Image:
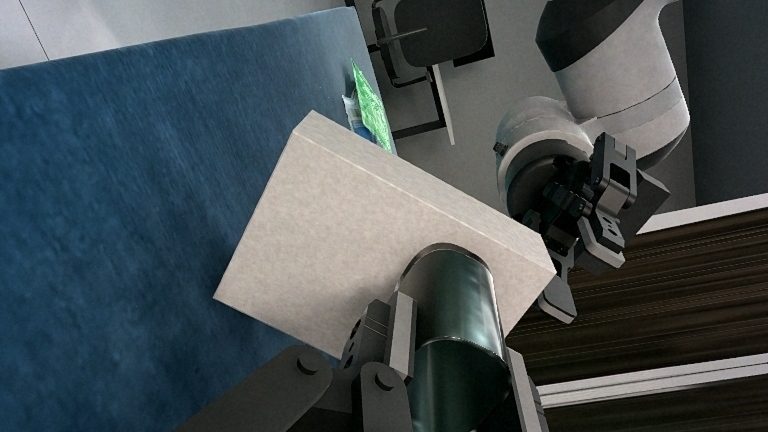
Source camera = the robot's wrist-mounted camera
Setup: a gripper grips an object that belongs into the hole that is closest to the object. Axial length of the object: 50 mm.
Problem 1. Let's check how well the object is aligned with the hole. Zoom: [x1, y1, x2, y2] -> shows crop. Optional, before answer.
[300, 140, 590, 430]
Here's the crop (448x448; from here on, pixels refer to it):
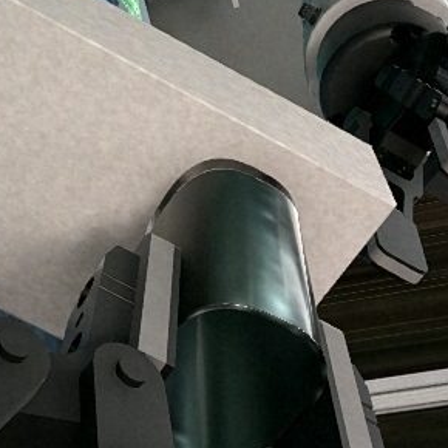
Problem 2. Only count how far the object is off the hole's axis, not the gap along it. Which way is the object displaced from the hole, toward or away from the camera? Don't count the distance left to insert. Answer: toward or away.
toward
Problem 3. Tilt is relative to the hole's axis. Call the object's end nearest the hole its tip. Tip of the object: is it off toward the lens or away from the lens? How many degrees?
Toward the lens, 2°
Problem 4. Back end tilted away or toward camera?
away
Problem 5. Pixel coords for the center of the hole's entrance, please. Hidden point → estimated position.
(218, 230)
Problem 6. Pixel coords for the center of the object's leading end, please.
(220, 238)
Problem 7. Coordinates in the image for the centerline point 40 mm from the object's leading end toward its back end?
(222, 354)
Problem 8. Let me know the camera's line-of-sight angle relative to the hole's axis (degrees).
31 deg
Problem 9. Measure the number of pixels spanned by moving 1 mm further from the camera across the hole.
3.5
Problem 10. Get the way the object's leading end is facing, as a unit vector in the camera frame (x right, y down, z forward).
[0.09, -0.42, 0.90]
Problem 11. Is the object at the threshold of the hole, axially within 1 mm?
No
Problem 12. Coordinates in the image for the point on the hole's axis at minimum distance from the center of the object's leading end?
(219, 255)
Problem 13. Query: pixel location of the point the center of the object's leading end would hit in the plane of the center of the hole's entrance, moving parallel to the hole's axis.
(219, 213)
